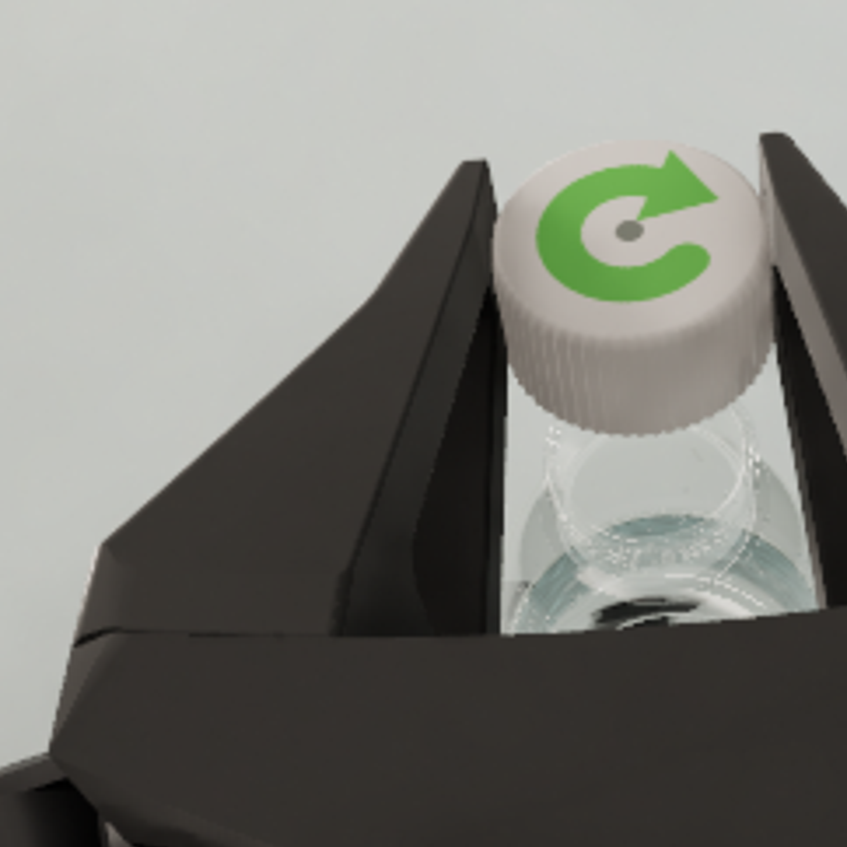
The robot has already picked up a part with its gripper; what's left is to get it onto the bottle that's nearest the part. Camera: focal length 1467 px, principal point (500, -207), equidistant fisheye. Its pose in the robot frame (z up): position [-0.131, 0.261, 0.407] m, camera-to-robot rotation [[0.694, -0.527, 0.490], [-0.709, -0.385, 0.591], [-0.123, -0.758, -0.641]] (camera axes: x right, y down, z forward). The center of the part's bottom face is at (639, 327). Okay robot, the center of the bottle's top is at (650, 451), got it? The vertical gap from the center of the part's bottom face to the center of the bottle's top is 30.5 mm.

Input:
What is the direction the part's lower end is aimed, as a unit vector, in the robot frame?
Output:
[-0.12, -0.12, -0.99]
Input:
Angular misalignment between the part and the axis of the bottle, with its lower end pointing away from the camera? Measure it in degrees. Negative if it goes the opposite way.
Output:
-9.9
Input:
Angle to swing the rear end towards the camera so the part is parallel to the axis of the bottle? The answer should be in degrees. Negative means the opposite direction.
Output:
9.9
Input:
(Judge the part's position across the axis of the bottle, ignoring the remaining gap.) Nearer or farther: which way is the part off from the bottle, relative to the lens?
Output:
Farther
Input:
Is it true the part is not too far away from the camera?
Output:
No
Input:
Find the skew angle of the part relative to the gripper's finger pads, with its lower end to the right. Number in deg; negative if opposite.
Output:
-0.6
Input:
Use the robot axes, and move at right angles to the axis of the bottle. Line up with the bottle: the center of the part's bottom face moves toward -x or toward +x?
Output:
-x
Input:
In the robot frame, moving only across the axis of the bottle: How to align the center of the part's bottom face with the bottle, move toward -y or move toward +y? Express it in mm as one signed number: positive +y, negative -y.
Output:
-2
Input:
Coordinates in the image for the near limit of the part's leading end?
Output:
(650, 436)
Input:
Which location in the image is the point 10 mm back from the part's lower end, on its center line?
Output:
(633, 272)
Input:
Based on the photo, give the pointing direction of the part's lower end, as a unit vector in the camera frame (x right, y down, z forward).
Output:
[0.12, 0.86, 0.50]
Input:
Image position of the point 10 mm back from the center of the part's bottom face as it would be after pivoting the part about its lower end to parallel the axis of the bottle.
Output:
(634, 284)
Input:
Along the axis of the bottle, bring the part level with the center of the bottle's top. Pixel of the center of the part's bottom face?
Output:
(649, 433)
